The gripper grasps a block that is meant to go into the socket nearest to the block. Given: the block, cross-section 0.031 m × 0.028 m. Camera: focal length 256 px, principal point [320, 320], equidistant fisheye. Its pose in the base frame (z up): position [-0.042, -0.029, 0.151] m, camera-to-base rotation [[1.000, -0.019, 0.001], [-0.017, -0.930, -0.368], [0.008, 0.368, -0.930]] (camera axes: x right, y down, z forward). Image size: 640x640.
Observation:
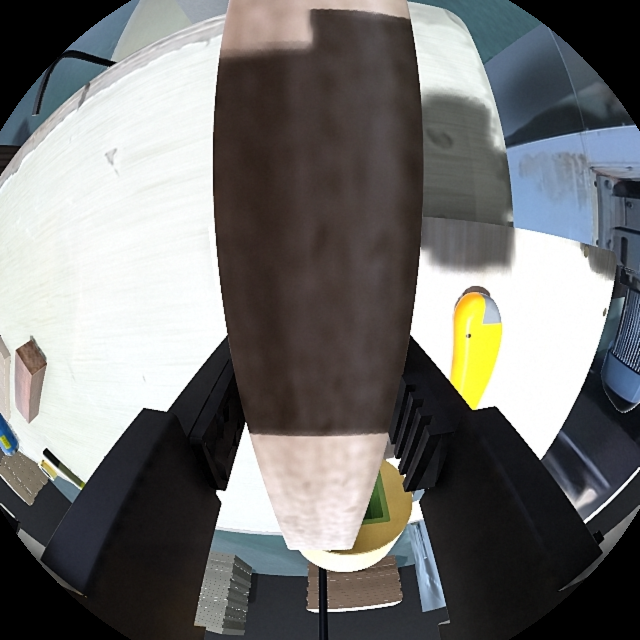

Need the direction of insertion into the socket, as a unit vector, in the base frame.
[0.00, -1.00, 0.00]
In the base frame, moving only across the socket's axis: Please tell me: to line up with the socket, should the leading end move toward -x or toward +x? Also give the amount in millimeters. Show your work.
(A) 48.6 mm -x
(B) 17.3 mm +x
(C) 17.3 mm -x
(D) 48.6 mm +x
Move to the right ≈ 14.9 mm, along [0.99, 0.00, 0.10]
Move away from the viewer ≈ 25.4 mm, along [0.10, 0.00, -0.99]
x: 14.9 × 0.99 + 25.4 × 0.1 = 17.3 mm
=> B
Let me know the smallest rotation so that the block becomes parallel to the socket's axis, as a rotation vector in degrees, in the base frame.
[-2, 0, 1]
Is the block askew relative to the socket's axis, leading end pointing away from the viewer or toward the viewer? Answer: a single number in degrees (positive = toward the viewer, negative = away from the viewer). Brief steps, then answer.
Leading end at [319, 526]
50 mm back along its center line: [319, 482]
If it were straight, that would be at [317, 478]
The difference has a component of 3.4 px toward the viewer
At about 2.16 px/mm, that's 3.4 / 2.16 = 1.6 mm
Its tail end leans asin(1.6 / 50) = 2° that way, so its leading end points away from the viewer
=> -2
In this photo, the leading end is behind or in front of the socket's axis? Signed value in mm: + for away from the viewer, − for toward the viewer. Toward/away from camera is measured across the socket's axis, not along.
-25.4
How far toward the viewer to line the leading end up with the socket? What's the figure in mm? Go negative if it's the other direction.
-25.4
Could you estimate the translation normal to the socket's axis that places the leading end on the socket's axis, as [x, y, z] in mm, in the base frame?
[17.5, 0.0, -23.7]
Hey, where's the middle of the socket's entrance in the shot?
[349, 497]
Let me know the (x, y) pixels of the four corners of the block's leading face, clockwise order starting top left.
[291, 504], [348, 503], [352, 549], [288, 550]
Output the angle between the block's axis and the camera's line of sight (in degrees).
20 degrees
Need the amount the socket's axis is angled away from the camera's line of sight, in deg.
29 degrees
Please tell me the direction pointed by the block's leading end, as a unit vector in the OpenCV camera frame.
[0.00, 0.92, 0.40]
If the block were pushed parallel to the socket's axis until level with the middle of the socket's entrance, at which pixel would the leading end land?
[320, 532]
